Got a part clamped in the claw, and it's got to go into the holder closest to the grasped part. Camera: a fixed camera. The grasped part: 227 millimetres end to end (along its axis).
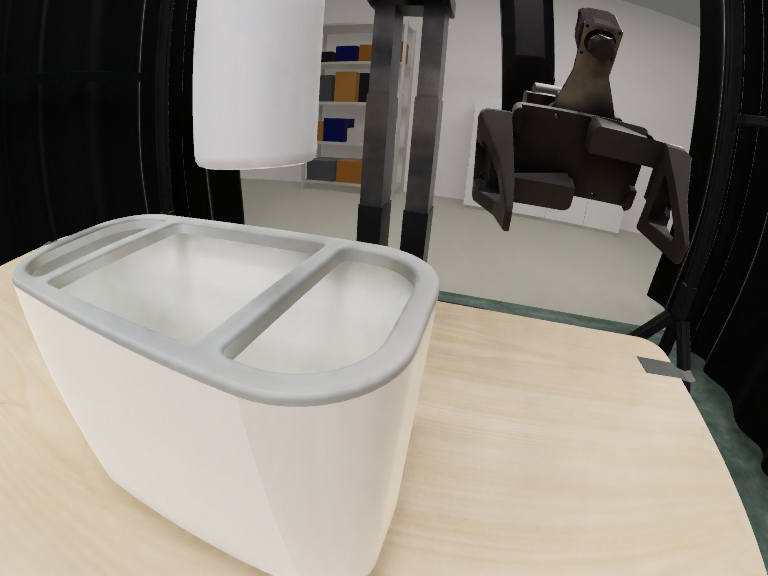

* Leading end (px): x=255, y=162
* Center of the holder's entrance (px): x=347, y=294
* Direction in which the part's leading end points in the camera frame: [-0.06, 0.90, 0.44]
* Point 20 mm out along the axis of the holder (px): x=350, y=212
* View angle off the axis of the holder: 63°
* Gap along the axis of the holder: 32 mm
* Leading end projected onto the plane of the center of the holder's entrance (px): x=262, y=302
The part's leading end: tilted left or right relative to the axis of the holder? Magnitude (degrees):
1° right
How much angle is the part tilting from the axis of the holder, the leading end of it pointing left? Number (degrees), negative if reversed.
-1
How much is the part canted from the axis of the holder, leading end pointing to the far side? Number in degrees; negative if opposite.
0
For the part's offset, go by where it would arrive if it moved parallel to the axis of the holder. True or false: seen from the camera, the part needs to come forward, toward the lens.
False
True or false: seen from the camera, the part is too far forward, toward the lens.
True
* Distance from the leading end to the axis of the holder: 20 mm
